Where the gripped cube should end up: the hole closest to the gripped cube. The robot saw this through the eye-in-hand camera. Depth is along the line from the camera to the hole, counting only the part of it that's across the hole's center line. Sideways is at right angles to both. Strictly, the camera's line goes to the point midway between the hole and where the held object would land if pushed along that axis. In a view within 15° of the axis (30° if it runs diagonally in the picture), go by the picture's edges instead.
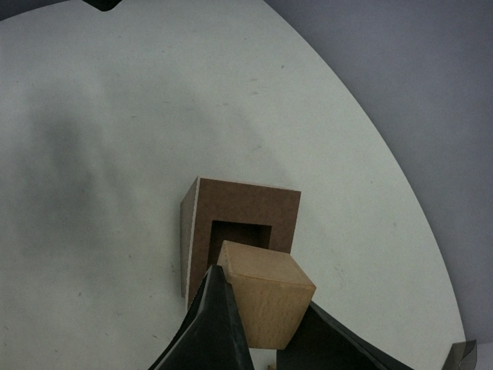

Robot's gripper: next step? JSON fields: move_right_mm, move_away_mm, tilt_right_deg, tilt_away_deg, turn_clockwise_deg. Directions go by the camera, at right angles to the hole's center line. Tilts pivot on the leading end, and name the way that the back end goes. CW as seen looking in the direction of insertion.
{"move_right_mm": 2.2, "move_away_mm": -2.9, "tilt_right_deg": 6, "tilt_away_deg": 0, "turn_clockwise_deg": -7}
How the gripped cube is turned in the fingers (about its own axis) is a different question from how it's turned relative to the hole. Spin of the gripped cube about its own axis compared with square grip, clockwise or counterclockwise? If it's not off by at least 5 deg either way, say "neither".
counterclockwise
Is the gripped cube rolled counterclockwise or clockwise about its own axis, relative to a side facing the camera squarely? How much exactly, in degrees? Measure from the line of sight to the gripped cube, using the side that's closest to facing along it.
clockwise, 32 deg
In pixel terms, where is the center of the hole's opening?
(238, 251)
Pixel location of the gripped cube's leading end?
(248, 277)
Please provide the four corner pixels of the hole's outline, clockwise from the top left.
(212, 219), (272, 225), (262, 279), (205, 276)
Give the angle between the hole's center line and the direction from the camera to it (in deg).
24 deg
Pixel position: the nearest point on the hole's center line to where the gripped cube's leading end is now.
(249, 269)
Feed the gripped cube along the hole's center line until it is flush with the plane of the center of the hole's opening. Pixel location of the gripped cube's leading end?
(237, 258)
